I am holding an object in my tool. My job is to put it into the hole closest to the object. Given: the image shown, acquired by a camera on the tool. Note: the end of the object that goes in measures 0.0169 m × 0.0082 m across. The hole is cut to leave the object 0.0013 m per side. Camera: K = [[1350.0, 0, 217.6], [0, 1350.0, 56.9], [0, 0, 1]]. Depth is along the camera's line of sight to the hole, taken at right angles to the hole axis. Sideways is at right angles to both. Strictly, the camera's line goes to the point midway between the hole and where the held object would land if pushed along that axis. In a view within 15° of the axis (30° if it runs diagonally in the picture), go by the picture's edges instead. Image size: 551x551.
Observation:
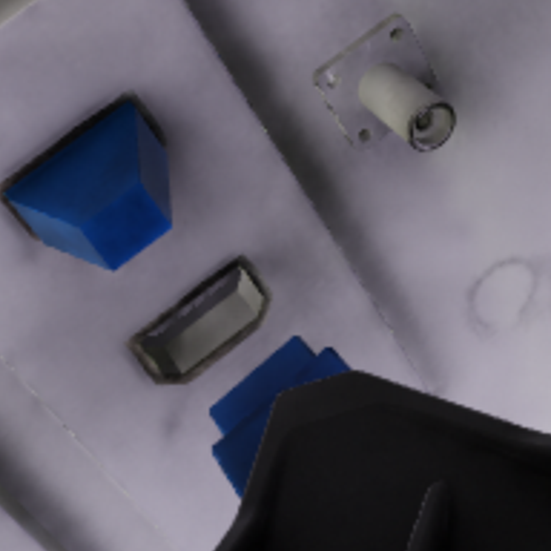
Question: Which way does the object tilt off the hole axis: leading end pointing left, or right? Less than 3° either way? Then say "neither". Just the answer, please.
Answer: neither

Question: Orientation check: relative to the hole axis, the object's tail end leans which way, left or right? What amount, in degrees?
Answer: 0°

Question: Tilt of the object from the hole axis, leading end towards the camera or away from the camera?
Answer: away

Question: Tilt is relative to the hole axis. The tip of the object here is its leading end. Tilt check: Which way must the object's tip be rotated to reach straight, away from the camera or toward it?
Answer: The tip must be rotated 13° toward the camera.
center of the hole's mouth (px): [205, 326]
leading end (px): [267, 389]
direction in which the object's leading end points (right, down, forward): [-0.30, -0.22, 0.93]
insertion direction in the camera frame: [-0.41, -0.39, 0.83]

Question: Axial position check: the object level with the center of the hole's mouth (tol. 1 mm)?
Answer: no
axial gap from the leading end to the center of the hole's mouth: 17.7 mm
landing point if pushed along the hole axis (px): [217, 321]
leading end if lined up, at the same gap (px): [255, 394]
